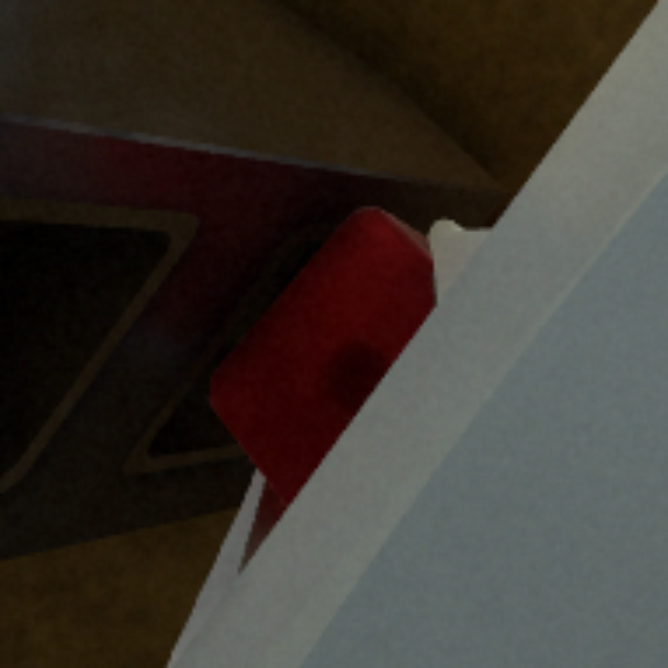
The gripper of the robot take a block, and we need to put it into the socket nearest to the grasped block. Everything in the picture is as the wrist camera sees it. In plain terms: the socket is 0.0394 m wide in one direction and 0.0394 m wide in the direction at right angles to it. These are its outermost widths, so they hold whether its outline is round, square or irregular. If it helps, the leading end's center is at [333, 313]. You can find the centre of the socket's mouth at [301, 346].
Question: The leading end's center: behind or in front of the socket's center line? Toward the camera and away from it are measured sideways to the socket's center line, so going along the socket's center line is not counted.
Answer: In front
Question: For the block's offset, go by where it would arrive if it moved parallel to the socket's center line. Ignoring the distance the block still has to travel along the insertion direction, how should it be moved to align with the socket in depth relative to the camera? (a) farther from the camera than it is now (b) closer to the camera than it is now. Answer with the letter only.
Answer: a
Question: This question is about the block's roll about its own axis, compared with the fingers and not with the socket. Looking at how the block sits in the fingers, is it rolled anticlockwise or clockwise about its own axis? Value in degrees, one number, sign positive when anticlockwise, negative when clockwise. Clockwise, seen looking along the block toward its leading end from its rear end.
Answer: -6
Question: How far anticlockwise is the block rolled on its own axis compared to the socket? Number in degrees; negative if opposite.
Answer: -13
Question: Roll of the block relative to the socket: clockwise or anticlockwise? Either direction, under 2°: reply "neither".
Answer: Clockwise
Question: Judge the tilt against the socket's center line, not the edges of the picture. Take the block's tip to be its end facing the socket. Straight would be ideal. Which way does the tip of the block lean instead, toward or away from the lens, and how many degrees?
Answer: Away from the lens, 4°
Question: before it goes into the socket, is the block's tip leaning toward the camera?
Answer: no
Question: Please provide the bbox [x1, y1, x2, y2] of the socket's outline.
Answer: [138, 239, 441, 460]
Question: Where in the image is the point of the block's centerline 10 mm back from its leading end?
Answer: [376, 362]
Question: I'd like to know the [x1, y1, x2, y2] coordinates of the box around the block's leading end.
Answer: [192, 193, 453, 419]
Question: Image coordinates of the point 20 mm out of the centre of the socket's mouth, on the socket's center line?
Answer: [384, 447]
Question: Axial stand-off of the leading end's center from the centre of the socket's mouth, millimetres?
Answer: 5 mm
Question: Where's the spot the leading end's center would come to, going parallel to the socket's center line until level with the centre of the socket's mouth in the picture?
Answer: [312, 289]
